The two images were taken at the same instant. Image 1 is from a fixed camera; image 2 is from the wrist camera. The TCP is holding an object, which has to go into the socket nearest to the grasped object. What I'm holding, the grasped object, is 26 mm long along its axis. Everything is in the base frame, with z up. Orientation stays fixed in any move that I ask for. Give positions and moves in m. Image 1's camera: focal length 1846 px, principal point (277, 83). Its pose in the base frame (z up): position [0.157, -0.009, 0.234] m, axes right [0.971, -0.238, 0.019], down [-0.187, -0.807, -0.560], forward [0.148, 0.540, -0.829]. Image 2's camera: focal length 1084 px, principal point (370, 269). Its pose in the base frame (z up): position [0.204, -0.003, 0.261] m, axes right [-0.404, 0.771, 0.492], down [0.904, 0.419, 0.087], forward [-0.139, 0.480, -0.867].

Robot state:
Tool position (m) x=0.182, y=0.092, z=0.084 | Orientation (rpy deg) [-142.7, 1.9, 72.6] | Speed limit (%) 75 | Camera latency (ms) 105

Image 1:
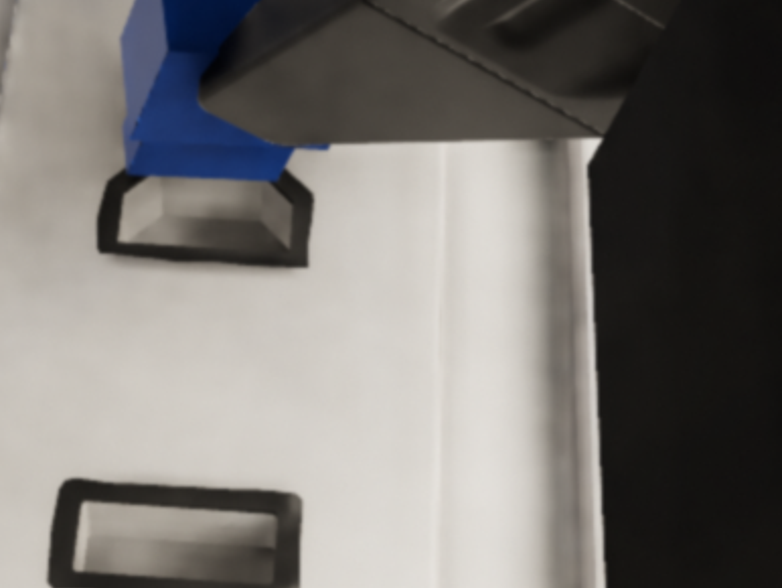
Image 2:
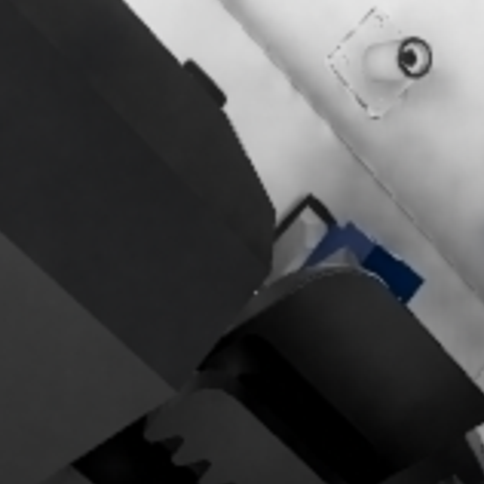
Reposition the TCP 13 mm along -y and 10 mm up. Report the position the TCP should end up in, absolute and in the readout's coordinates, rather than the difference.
x=0.182, y=0.079, z=0.094
